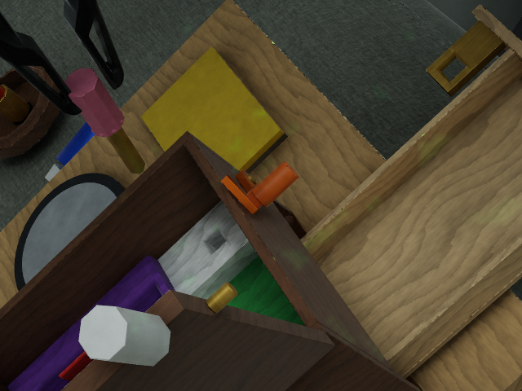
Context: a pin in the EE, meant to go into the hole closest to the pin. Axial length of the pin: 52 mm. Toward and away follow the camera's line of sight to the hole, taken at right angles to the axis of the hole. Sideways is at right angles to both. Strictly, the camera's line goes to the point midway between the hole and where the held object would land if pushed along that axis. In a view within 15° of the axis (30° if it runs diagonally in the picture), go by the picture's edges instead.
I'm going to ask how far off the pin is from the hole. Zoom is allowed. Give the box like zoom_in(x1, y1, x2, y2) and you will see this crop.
zoom_in(30, 50, 300, 320)
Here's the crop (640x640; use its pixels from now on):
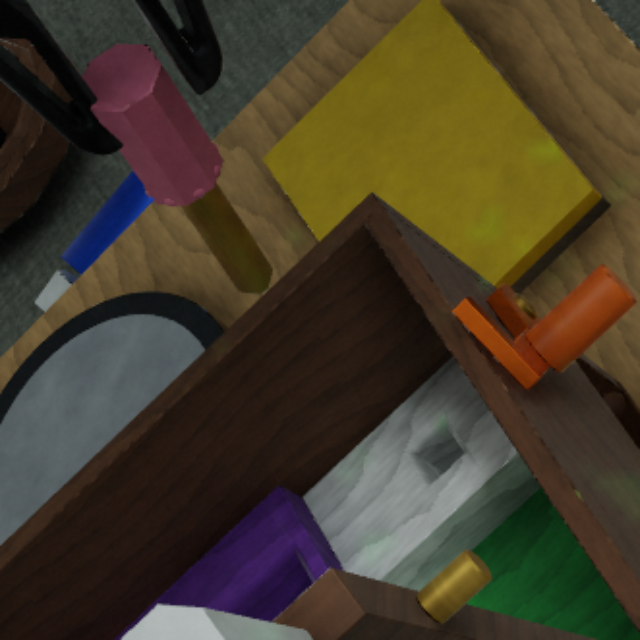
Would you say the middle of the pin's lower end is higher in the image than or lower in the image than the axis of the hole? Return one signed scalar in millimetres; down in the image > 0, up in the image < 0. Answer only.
-5.8
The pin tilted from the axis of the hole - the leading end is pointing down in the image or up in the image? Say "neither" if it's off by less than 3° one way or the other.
Down
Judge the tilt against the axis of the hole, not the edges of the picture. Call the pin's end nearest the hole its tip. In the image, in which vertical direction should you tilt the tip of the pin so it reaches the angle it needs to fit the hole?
Up
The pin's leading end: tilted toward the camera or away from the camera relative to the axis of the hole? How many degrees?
Away, 10°
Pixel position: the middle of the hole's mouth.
(436, 451)
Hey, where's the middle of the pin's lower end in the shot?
(259, 285)
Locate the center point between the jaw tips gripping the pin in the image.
(152, 125)
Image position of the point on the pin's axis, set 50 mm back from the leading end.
(124, 85)
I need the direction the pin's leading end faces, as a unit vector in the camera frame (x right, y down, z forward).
[0.27, 0.51, 0.81]
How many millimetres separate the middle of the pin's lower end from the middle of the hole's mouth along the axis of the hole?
52.7 mm
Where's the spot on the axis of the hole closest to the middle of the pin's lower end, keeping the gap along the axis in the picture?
(235, 316)
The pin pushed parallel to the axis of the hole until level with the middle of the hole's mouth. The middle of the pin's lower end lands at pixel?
(458, 422)
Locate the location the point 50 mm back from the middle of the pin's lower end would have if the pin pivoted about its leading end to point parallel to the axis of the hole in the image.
(30, 127)
